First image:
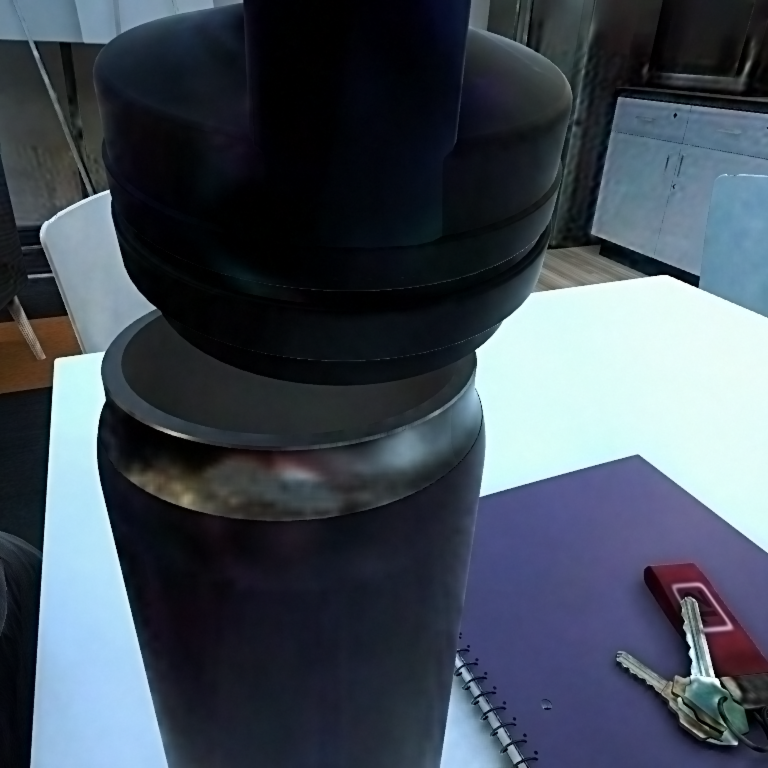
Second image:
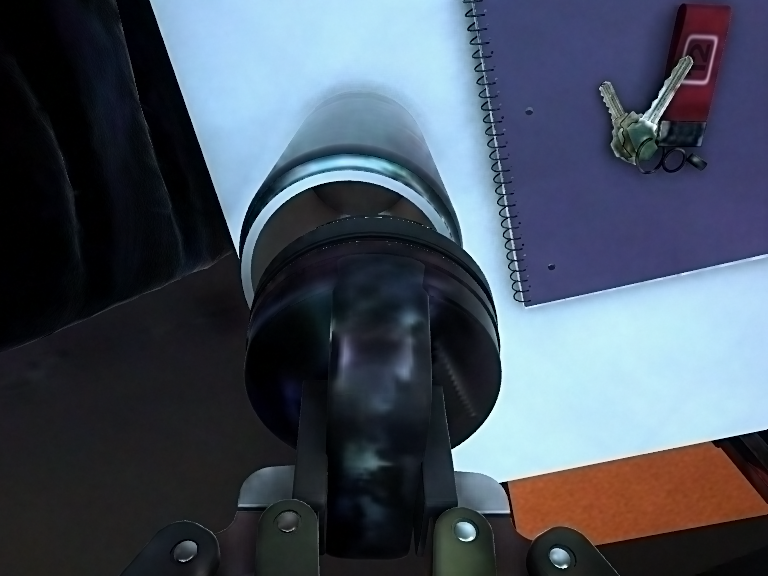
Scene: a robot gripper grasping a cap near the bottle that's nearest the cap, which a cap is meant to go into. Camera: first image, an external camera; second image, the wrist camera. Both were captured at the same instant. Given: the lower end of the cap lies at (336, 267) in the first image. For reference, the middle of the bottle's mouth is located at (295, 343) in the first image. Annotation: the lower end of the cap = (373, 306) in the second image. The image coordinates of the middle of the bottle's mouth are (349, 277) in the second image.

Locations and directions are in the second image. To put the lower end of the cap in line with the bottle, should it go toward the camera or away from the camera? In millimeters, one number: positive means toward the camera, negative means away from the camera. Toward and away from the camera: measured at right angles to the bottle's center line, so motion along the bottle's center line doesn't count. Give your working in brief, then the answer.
The second image: leading end at (373, 306), bottle at (349, 277)
The first image: leading end at (336, 267), bottle at (295, 343)
Let g be the gap along the axis, d the offset away from the second image's camera, and s the offset to the right in the second image
s ≈ 8.6 mm
In the second image it looks 8.7 mm out along the axis: 0.38 g + 0.93 d - 0.05 s = 8.7
In the first image it looks 14.7 mm out along the axis: 0.9 g - 0.43 d - 0.01 s = 14.7
Solving: g = 17.7 mm, d = 2.6 mm
Answer: 2.6
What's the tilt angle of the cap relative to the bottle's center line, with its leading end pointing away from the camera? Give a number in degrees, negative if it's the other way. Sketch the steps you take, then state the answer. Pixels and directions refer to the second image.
Leading end at (373, 306)
50 mm back along its center line: (372, 420)
If it were straight, that would be at (374, 386)
The difference has a component of 36.2 px away from the camera
At about 3.23 px/mm, that's 36.2 / 3.23 = 11.2 mm
Its back end leans asin(11.2 / 50) = 13° that way, so its leading end points toward the camera
Answer: -13
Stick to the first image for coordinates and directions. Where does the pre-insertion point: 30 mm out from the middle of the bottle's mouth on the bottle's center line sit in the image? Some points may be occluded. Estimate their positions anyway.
(290, 201)
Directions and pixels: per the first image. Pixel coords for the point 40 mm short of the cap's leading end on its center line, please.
(340, 44)
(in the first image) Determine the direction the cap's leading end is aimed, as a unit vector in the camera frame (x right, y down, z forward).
[-0.07, 0.74, 0.67]
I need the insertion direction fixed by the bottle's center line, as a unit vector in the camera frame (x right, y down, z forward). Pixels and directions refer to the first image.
[-0.04, 0.87, 0.49]
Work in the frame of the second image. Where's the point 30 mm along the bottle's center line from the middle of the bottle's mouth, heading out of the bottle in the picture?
(346, 313)
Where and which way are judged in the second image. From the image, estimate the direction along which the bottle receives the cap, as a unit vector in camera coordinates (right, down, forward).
[-0.02, -0.39, 0.92]
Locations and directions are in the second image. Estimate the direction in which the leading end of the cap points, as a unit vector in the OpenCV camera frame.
[-0.01, -0.59, 0.81]
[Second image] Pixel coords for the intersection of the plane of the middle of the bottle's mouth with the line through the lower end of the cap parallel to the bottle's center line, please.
(373, 285)
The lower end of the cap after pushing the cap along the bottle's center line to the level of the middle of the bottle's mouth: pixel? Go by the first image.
(336, 347)
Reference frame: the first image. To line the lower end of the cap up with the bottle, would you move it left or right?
left
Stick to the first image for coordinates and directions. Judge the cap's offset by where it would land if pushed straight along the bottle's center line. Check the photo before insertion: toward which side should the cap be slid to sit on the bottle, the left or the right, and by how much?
The left, 8.7 mm
